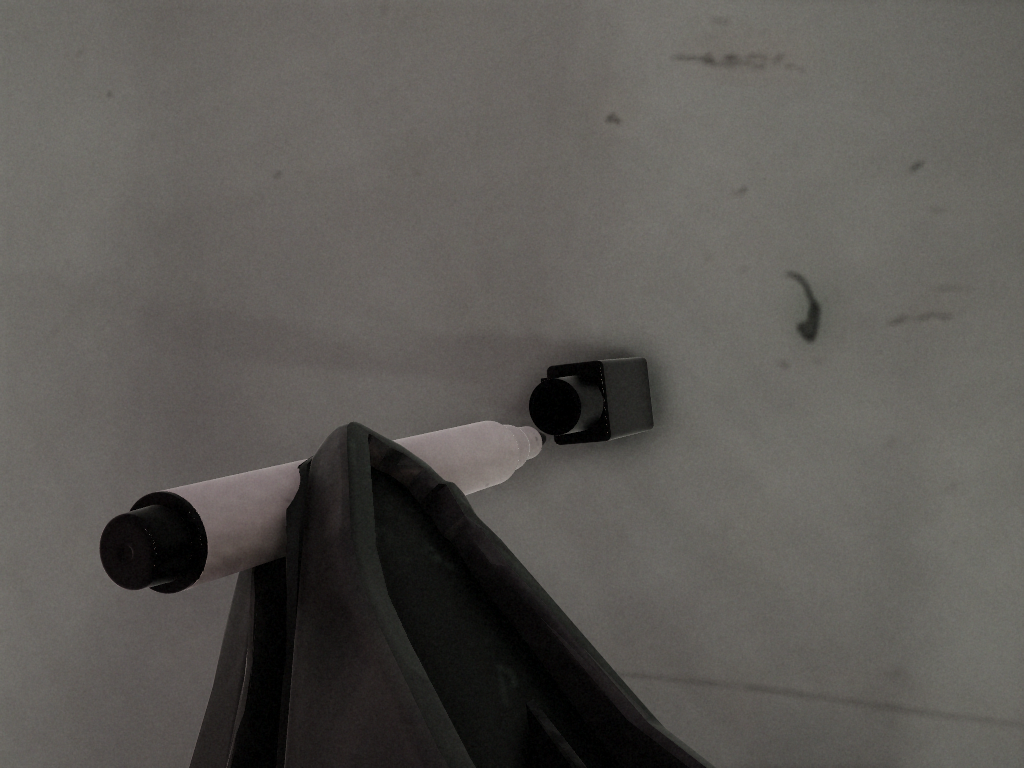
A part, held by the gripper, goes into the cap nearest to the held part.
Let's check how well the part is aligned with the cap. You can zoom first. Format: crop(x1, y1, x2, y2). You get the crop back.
crop(430, 280, 630, 480)
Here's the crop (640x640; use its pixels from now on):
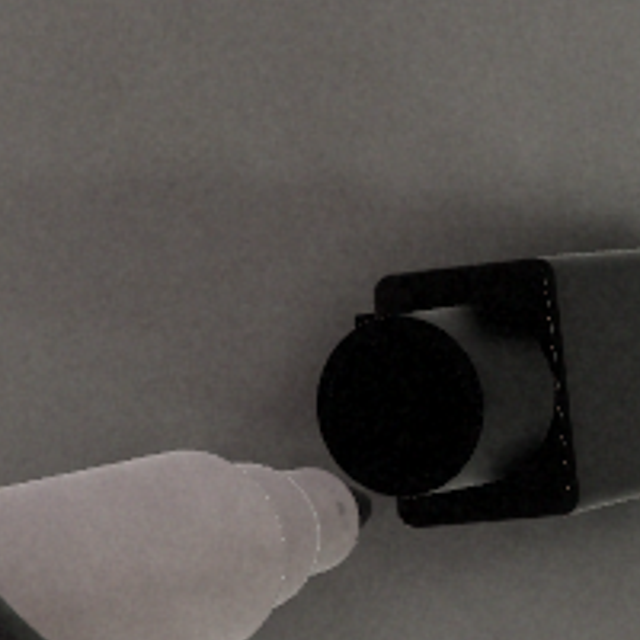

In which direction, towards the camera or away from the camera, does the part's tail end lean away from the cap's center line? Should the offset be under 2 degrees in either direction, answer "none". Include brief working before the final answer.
Leading end at (357, 506)
30 mm back along its center line: (66, 587)
If it were straight, that would be at (63, 572)
The difference has a component of 0.1 px towards the camera
At about 21.25 px/mm, that's 0.1 / 21.25 = 0.0 mm
Its tail end leans asin(0.0 / 30) = 0° that way
Final answer: none

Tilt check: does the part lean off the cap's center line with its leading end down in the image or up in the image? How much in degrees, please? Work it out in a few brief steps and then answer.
Leading end at (357, 506)
30 mm back along its center line: (66, 587)
If it were straight, that would be at (63, 572)
The difference has a component of 15.4 px down in the image
At about 24.3 px/mm, that's 15.4 / 24.3 = 0.6 mm
Its tail end leans asin(0.6 / 30) = 1° that way, so its leading end points up in the image
Final answer: Up, 1 degree

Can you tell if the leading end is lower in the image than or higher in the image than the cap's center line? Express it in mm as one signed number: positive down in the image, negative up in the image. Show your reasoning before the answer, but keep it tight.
Leading end at (357, 506), cap at (397, 406)
Gap along the axis ≈ 7.6 mm
Pushed straight in, it lands at (418, 493)
Its miss has a component of 89.0 px down in the image
Scale that way ≈ 19.85 px/mm
Offset = 89.0 / 19.85 = 4.5 mm
Final answer: 4.5
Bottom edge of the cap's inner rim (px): (411, 479)
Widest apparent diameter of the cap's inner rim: 147 px
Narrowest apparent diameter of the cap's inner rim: 134 px
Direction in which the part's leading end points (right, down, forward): [0.42, -0.07, 0.90]
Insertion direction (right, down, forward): [0.43, -0.05, 0.90]
